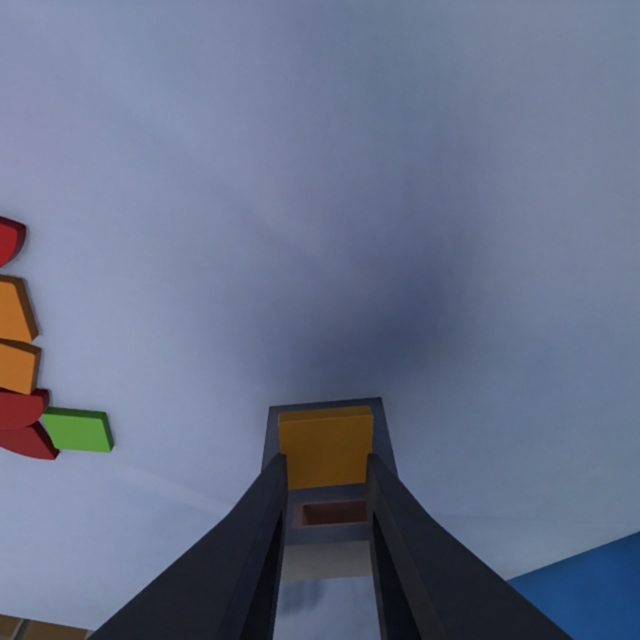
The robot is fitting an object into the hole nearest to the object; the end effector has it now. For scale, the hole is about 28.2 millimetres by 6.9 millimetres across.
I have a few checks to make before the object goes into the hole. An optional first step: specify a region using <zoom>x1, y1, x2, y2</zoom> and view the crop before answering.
<zoom>280, 380, 480, 580</zoom>
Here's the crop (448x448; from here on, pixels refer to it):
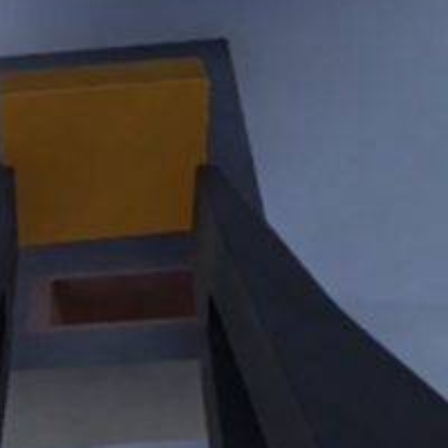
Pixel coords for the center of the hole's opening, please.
(141, 296)
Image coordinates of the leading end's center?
(104, 223)
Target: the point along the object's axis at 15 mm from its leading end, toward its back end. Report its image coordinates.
(103, 142)
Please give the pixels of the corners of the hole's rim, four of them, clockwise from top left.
(50, 280), (230, 267), (237, 313), (49, 326)
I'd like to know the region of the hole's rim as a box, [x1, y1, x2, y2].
[49, 267, 237, 326]
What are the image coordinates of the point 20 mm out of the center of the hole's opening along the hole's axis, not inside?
(132, 224)
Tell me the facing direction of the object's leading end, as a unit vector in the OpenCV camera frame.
[0.02, 0.90, 0.43]
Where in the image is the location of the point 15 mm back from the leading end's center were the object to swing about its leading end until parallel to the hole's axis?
(93, 158)
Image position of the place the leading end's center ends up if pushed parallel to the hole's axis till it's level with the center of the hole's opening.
(117, 300)
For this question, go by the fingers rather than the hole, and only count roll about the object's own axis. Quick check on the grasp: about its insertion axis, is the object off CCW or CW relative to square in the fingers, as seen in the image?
CCW
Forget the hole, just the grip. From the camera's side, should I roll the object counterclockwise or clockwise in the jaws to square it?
clockwise
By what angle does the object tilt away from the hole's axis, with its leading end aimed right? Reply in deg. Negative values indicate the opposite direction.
-6
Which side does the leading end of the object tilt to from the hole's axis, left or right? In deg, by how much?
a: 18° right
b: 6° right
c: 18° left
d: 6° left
d
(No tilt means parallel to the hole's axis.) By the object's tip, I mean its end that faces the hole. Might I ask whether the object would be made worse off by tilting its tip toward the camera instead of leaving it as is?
Yes
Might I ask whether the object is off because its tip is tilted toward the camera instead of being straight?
Yes
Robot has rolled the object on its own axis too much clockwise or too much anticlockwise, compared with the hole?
anticlockwise
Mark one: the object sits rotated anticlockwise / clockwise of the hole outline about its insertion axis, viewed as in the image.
anticlockwise
